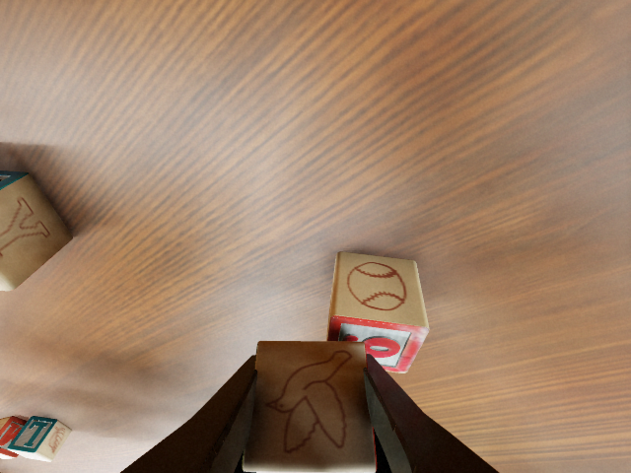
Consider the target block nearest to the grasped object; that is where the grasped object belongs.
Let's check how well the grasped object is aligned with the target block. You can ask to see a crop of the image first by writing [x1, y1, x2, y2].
[50, 93, 430, 473]
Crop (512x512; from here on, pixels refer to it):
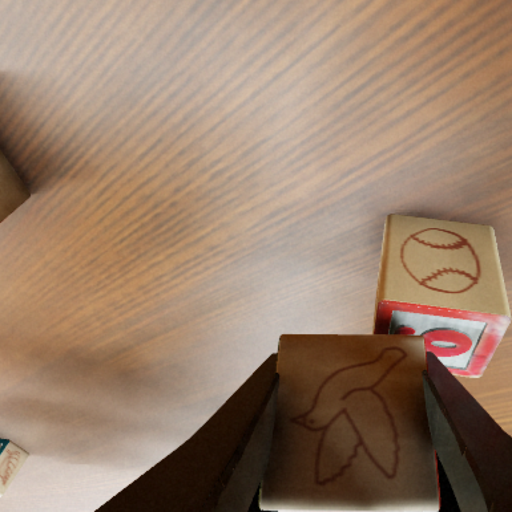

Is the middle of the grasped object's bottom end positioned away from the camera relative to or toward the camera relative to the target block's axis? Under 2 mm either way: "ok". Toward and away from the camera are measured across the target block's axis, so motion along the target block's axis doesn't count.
ok

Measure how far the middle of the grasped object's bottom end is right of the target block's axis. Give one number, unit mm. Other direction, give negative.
-19

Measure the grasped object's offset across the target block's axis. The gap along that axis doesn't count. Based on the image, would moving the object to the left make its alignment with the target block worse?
Yes

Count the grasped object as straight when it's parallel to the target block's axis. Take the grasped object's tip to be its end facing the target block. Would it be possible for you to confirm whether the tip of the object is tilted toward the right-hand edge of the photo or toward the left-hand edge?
It is tilted toward the left-hand edge.

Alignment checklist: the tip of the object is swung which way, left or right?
left

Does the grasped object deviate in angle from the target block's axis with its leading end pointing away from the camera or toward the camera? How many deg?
13 degrees toward

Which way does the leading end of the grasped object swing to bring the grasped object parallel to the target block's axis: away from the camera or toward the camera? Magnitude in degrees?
13 degrees away

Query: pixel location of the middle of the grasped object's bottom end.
[352, 353]

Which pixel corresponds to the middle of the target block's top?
[433, 343]

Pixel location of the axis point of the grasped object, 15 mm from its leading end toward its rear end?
[351, 424]

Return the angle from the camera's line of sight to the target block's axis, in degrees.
60

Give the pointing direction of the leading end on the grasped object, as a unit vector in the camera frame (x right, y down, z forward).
[0.01, -0.79, 0.61]

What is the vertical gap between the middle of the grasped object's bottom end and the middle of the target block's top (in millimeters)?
5

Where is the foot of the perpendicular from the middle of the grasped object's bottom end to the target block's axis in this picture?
[434, 363]

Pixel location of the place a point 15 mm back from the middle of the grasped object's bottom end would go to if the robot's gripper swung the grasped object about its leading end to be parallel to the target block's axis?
[343, 419]

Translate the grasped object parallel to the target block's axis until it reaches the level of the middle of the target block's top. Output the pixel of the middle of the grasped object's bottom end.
[355, 334]
